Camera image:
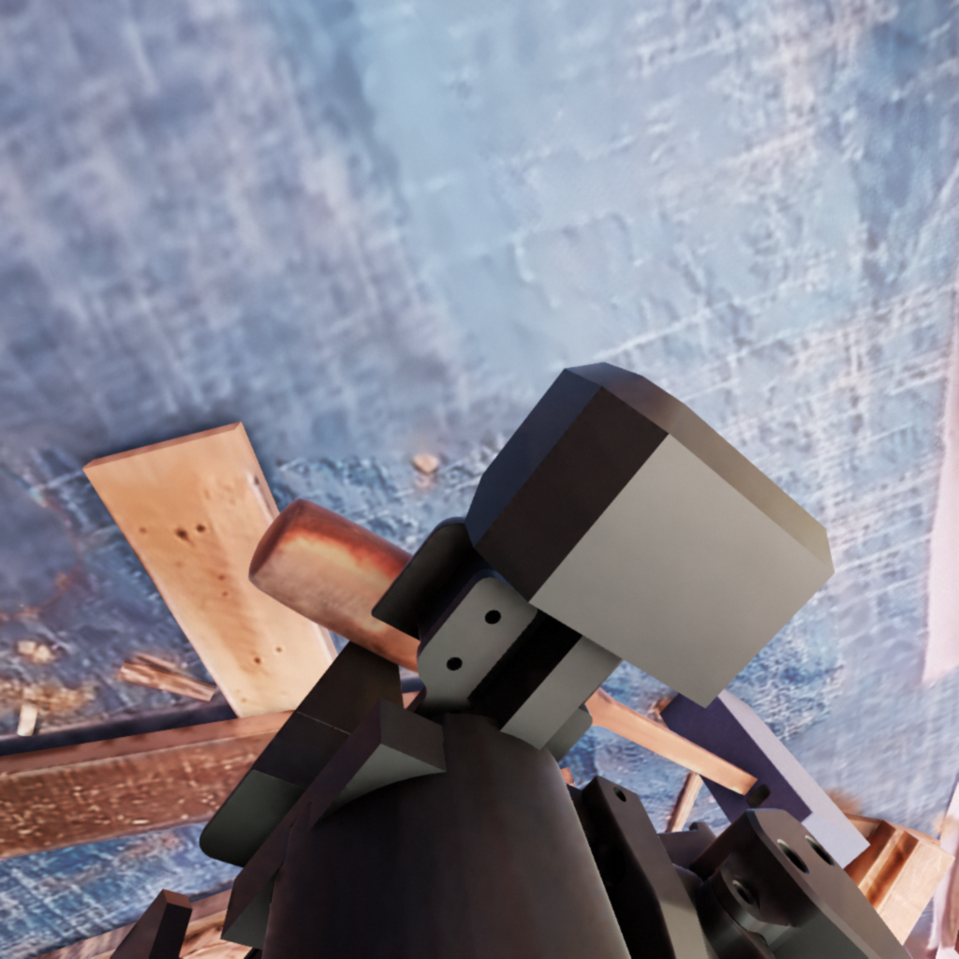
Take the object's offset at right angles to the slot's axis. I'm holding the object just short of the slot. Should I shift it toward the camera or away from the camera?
I should shift it toward the camera.
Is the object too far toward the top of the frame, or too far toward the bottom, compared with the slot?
Too far toward the top
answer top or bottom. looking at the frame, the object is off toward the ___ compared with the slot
top
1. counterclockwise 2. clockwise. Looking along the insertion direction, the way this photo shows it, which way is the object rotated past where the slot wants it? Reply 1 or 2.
1
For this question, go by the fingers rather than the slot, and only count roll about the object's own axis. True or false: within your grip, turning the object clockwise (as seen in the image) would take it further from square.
False
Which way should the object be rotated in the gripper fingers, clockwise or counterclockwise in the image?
Clockwise
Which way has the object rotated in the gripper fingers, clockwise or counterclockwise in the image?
Counterclockwise
